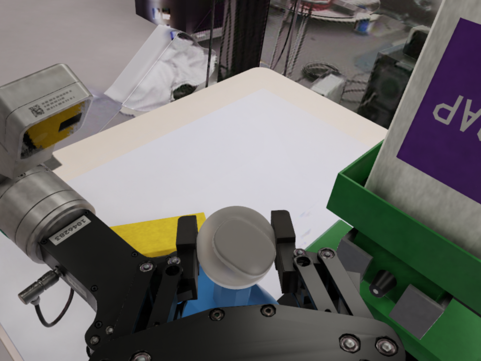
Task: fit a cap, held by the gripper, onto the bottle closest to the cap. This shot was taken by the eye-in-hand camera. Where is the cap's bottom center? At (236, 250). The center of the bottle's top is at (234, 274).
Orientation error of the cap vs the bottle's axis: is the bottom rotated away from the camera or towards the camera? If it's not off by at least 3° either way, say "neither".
away

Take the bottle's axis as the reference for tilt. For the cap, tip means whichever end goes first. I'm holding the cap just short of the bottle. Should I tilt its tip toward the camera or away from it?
Toward the camera.

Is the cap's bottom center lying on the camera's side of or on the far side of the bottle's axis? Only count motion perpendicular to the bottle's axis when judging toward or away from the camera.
far side

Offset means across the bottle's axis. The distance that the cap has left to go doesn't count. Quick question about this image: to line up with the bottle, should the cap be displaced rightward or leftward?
It should be displaced rightward.

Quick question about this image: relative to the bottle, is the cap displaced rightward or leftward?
It's displaced leftward.

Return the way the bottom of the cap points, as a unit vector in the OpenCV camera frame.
[-0.02, 0.35, 0.94]

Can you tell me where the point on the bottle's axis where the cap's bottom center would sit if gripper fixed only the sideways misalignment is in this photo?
(237, 253)

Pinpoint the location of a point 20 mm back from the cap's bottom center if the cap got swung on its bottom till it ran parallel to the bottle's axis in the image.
(240, 220)

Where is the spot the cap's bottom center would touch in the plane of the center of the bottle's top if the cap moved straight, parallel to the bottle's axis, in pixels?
(233, 271)
